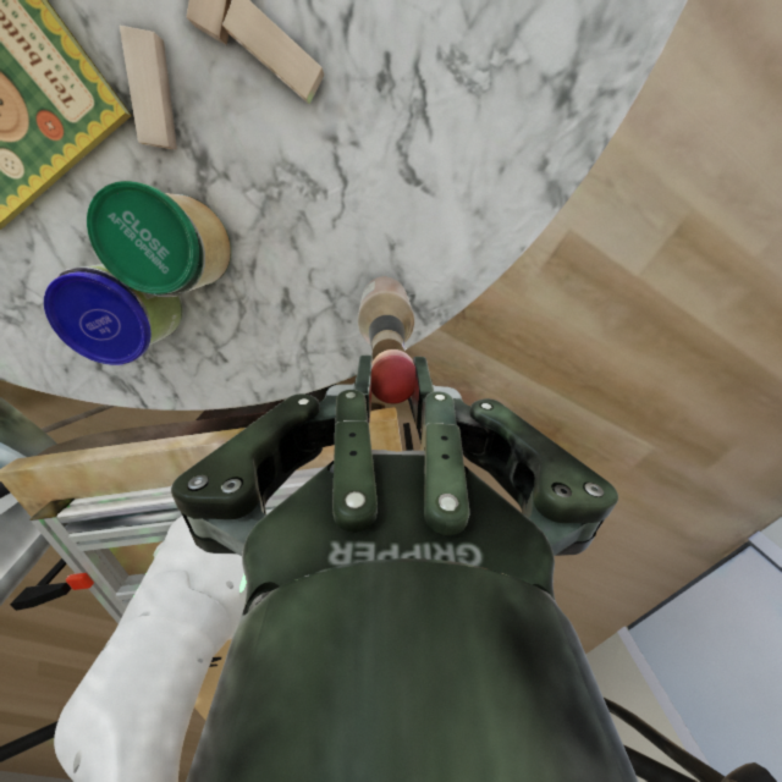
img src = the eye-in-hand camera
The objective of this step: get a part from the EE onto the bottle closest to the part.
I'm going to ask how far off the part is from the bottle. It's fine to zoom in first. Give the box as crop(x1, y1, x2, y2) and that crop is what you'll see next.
crop(340, 290, 470, 420)
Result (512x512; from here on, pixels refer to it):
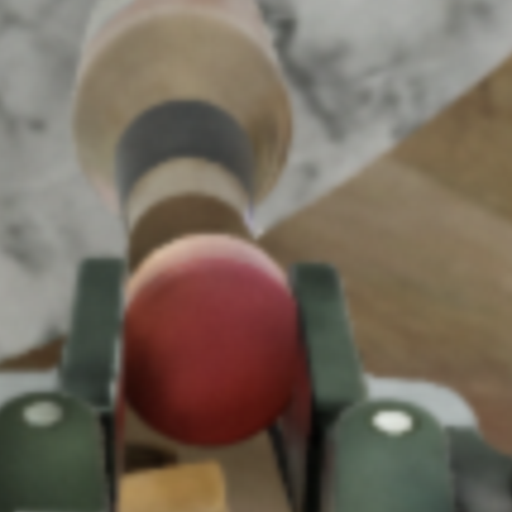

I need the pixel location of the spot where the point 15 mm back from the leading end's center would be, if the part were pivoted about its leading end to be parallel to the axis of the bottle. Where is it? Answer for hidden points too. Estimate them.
(211, 368)

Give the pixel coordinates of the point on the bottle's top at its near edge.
(185, 191)

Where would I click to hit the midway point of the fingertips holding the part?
(207, 319)

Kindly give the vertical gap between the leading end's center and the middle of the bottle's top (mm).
34.4 mm

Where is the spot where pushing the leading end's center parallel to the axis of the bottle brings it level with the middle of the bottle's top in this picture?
(199, 239)

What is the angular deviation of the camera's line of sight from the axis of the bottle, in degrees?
20.5°

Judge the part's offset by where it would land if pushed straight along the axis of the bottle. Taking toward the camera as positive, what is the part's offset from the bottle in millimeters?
2.5 mm

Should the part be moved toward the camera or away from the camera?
away from the camera

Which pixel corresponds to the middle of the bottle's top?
(190, 254)

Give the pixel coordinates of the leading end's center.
(207, 322)

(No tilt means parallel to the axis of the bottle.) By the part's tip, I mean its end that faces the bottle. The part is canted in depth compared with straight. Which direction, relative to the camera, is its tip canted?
Away from the camera

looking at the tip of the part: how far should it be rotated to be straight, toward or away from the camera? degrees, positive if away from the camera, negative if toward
-9.3°

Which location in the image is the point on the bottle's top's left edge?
(126, 259)

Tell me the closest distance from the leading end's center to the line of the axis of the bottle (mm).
3.0 mm
